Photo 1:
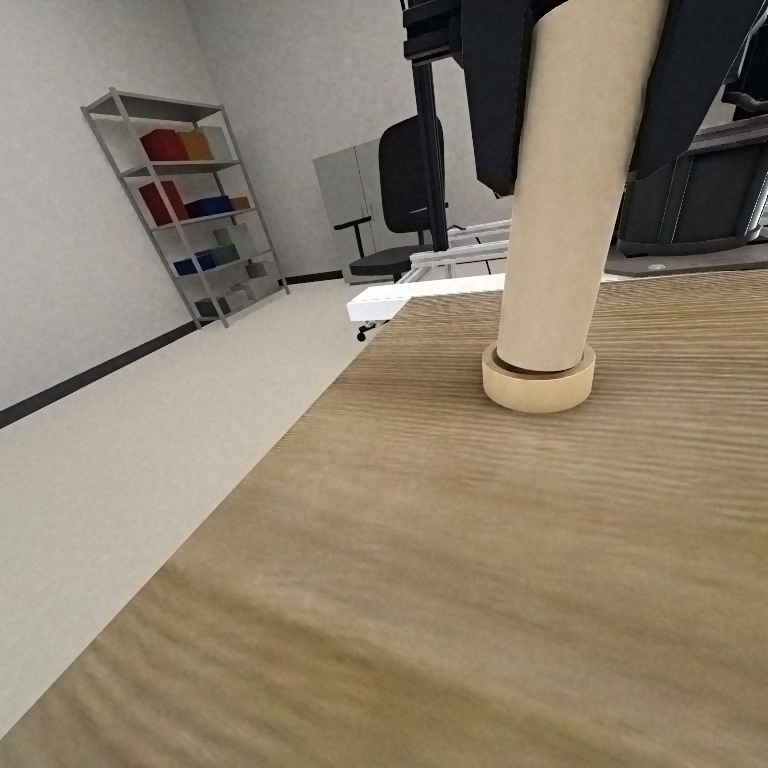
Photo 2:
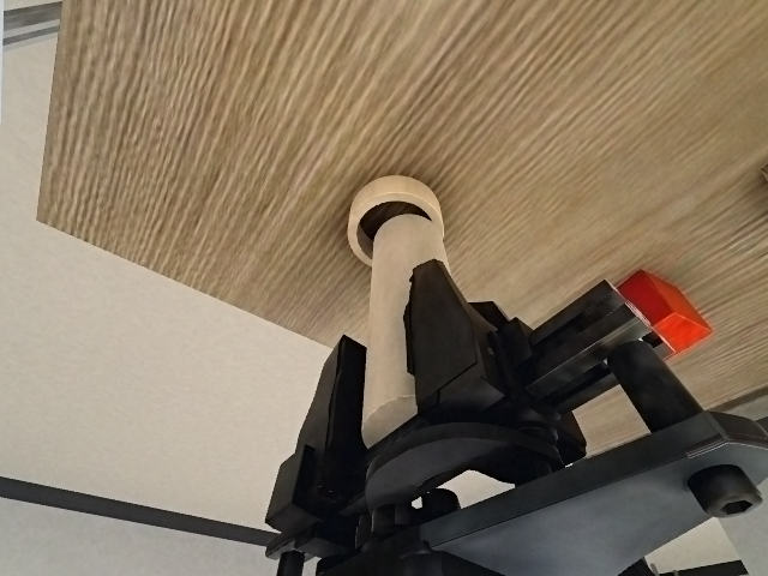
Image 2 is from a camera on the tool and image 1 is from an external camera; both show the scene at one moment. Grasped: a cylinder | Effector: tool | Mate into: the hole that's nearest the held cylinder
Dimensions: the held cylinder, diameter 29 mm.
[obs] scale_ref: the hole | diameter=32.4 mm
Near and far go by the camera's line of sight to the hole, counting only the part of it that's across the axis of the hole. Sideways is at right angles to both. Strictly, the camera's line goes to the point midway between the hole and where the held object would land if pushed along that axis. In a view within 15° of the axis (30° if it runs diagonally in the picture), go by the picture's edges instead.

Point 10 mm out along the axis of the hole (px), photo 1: (536, 330)
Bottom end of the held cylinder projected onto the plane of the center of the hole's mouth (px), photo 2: (407, 241)
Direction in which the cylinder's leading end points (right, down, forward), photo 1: [0.07, 0.87, 0.49]

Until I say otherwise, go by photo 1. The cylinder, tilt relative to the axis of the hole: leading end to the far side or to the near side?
Near side

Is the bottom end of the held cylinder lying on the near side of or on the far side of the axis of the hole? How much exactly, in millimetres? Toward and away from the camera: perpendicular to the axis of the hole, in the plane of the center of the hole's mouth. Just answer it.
Near side, 6 mm

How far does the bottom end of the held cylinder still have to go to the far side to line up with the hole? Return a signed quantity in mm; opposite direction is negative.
6
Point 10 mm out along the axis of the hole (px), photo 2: (395, 249)
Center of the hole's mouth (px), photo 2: (395, 235)

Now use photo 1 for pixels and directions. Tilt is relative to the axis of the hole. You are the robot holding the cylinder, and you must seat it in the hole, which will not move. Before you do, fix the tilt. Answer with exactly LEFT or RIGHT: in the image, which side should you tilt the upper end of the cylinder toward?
LEFT

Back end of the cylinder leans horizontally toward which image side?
Right
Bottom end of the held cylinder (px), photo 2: (407, 245)
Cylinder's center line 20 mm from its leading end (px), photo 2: (410, 271)
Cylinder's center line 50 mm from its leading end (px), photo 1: (563, 203)

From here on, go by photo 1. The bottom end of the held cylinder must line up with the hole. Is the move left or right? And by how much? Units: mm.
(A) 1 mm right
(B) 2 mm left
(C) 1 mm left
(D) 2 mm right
C

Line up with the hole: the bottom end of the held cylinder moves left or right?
Left
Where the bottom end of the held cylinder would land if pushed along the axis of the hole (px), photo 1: (536, 360)
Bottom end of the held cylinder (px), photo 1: (536, 354)
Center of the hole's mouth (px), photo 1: (535, 353)
